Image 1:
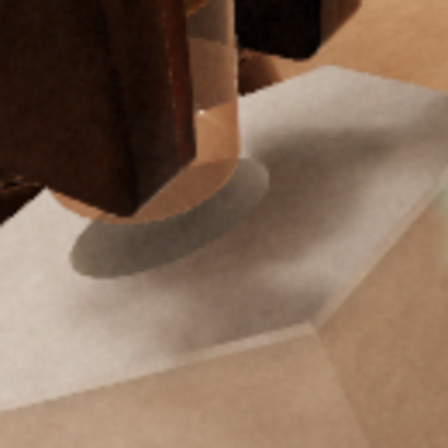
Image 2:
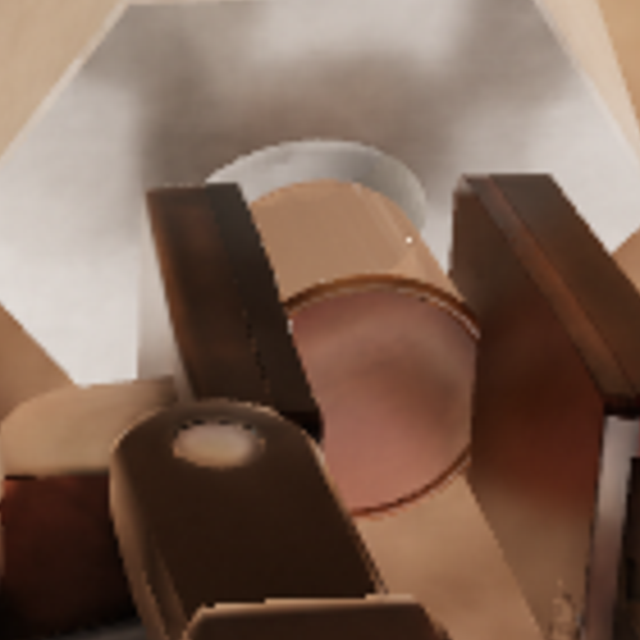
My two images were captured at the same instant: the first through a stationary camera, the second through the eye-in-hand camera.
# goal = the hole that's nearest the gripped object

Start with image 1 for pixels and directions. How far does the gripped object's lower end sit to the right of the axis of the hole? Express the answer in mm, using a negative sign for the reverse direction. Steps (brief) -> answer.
Leading end at (140,162), hole at (165,215)
Gap along the axis ≈ 5.8 mm
Pushed straight in, it lands at (166,215)
Its miss has a component of 0.3 px right
Scale that way ≈ 11.02 px/mm
Offset = 0.3 / 11.02 = 0.0 mm
Answer: 0.0
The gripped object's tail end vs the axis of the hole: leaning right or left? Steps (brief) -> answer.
Leading end at (140,162)
10 mm back along its center line: (124,68)
If it were straight, that would be at (93,65)
The difference has a component of 26.6 px right
At about 11.87 px/mm, that's 26.6 / 11.87 = 2.2 mm
Its tail end leans asin(2.2 / 10) = 13° that way, so its leading end points left
Answer: Right
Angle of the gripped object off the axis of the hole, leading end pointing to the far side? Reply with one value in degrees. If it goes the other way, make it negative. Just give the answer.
18
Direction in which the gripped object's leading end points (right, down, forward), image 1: [0.25, 0.73, 0.64]
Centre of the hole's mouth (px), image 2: (300,226)
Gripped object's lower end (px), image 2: (310,279)
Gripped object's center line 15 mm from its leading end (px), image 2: (348,370)
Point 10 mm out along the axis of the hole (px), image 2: (318,320)
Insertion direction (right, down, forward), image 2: [-0.02, -0.73, 0.68]
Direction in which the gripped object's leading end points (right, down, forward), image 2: [-0.03, -0.42, 0.91]
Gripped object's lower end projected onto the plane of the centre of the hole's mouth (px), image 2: (300,226)
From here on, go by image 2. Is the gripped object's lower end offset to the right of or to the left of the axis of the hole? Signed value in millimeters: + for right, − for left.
0.0
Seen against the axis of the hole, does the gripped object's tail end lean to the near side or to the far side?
Near side
